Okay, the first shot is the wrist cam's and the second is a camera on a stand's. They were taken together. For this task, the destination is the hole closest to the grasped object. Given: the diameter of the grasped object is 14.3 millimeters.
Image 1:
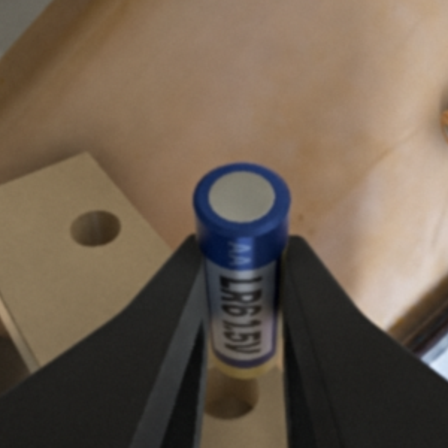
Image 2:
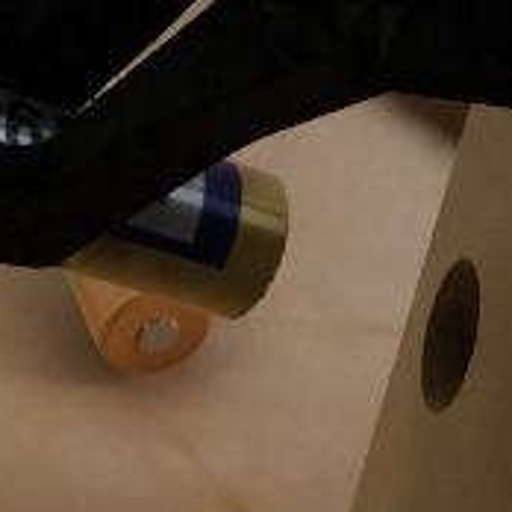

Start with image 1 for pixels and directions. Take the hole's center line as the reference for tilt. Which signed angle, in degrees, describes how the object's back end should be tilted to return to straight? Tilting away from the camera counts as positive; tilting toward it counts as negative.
+8.9°
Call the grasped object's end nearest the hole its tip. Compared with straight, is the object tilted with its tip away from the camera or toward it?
It's tilted with its tip away from the camera.
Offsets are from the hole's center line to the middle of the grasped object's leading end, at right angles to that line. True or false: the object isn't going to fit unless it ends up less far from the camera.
False
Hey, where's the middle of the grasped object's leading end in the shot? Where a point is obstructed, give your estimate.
[244, 349]
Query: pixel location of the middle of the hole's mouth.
[226, 391]
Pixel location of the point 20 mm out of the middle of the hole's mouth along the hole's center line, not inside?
[225, 341]
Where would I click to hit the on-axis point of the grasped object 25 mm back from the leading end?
[243, 286]
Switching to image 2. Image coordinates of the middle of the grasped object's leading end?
[261, 249]
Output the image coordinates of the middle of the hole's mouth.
[450, 335]
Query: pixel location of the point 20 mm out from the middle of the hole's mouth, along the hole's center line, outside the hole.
[254, 295]
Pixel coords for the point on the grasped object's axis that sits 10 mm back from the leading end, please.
[168, 221]
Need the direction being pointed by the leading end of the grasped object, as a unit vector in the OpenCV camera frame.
[0.87, 0.26, 0.41]
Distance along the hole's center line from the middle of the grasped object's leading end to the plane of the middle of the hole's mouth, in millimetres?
19.9 mm
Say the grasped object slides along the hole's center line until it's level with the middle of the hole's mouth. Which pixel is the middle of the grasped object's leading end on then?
[456, 289]
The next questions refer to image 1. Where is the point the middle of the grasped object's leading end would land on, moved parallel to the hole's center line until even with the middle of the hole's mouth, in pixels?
[244, 398]
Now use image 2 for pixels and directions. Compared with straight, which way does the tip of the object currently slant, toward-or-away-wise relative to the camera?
Away from the camera
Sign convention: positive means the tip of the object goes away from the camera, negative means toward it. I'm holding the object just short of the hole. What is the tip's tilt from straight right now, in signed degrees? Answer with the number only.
7.4
